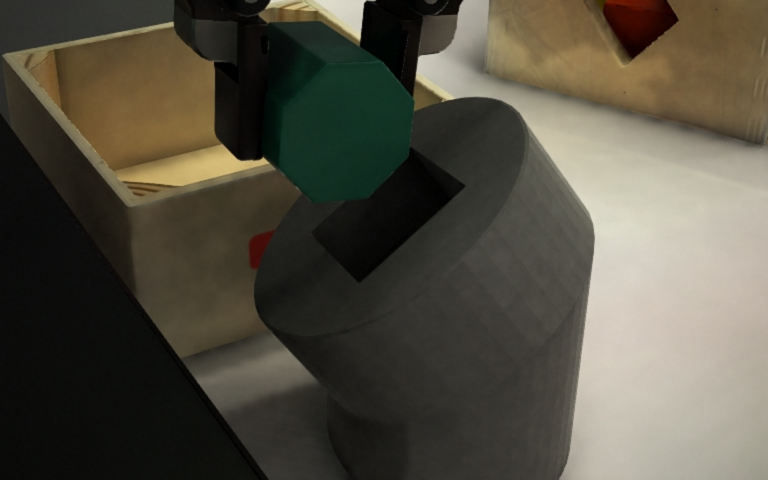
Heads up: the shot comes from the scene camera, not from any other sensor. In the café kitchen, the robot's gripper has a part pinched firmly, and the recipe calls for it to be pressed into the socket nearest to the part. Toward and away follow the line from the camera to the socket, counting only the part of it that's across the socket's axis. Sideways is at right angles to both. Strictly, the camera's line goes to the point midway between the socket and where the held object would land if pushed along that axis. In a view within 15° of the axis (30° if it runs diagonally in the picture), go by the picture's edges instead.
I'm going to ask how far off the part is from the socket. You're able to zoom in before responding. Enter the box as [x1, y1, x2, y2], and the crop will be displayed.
[170, 0, 610, 440]
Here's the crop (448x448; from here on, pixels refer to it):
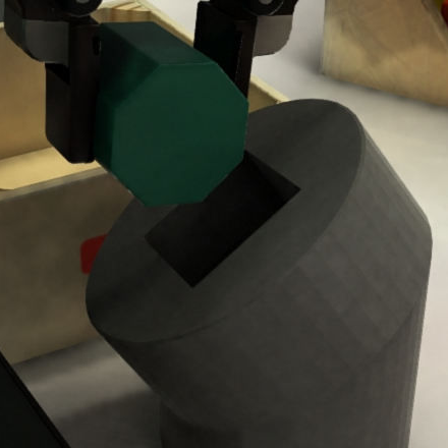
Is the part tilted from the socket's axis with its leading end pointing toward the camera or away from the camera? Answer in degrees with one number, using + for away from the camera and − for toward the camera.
7
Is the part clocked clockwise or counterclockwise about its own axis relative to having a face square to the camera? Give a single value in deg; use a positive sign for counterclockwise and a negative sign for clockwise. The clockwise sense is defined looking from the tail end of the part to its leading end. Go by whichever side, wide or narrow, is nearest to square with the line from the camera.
5
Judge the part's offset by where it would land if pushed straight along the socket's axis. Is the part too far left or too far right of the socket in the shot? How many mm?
Right, 4.2 mm
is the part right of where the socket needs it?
yes
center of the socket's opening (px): (218, 214)
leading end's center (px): (190, 155)
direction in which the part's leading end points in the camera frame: [0.56, 0.59, 0.59]
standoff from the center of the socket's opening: 19.7 mm
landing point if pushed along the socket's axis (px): (231, 205)
